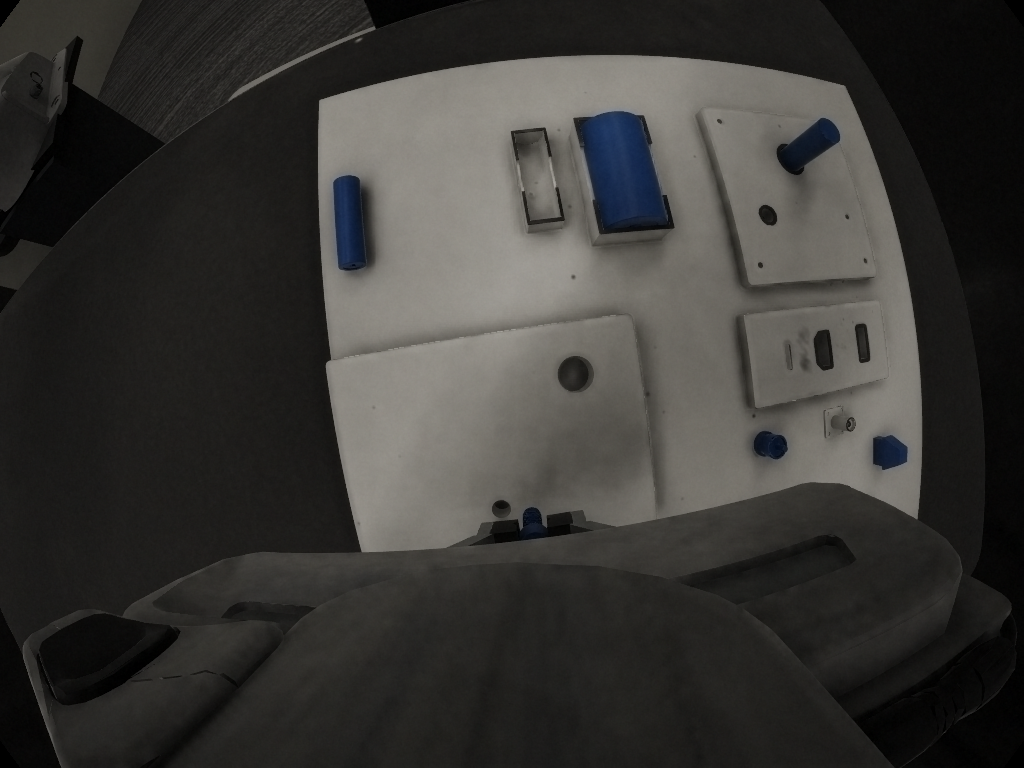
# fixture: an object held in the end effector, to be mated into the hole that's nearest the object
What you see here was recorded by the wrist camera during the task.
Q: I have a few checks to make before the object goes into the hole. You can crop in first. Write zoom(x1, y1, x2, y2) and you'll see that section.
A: zoom(480, 450, 620, 590)
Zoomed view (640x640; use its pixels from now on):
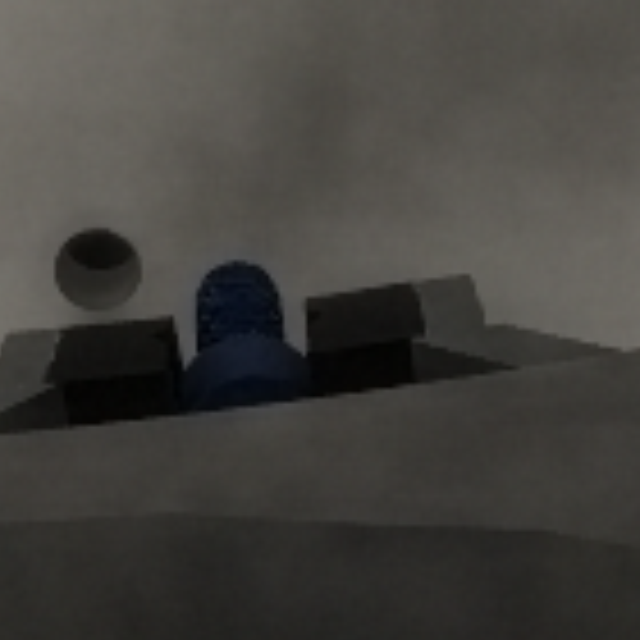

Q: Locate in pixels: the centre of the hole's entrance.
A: (97, 271)

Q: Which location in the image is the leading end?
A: (237, 299)

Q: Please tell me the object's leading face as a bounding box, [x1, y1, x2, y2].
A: [195, 260, 280, 336]

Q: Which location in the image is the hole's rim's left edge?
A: (55, 272)

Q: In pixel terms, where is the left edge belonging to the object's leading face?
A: (195, 300)

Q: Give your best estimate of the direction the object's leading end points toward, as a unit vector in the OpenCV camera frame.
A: [-0.01, -0.13, 0.99]

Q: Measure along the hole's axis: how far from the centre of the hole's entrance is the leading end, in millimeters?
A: 14.8 mm

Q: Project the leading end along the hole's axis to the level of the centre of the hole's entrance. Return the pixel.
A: (231, 253)

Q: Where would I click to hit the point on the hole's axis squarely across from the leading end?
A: (94, 317)

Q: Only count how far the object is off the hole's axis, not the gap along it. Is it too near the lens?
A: Yes

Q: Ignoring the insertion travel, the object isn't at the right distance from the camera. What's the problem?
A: It's too close to the camera.

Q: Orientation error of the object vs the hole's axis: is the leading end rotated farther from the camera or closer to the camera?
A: closer

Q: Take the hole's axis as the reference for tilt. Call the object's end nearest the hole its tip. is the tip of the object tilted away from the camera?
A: no

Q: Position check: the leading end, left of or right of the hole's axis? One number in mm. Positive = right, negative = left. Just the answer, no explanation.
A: 13.9

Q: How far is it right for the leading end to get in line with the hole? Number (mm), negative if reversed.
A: -13.9
